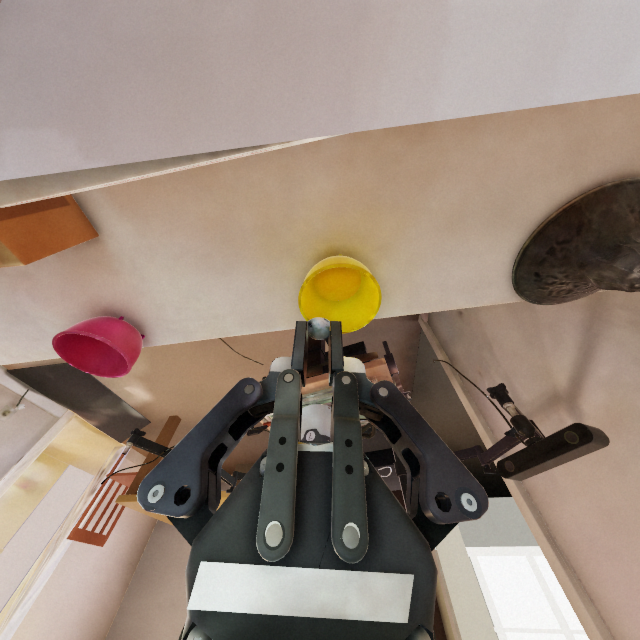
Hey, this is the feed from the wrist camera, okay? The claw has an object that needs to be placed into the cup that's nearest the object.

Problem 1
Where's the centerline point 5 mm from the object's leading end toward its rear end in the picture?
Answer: (319, 330)

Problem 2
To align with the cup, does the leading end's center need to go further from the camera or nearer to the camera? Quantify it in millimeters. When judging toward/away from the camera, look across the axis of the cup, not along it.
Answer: Nearer, 9.8 mm

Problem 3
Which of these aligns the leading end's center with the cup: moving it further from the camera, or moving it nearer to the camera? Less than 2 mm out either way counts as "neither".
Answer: Nearer

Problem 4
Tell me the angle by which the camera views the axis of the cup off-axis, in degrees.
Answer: 34°

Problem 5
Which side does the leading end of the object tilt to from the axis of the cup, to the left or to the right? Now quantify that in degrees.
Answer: Right, 1°

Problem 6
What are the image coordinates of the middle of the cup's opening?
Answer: (339, 303)

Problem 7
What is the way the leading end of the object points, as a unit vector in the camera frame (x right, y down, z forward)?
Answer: [0.02, -0.67, 0.74]

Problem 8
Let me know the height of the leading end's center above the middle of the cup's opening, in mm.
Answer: 12.0 mm

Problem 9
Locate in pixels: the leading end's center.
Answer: (319, 325)

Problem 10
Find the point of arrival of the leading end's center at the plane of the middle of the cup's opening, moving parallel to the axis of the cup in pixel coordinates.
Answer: (319, 314)

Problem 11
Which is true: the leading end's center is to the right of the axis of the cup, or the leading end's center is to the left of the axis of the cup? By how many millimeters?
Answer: Left, 14.7 mm
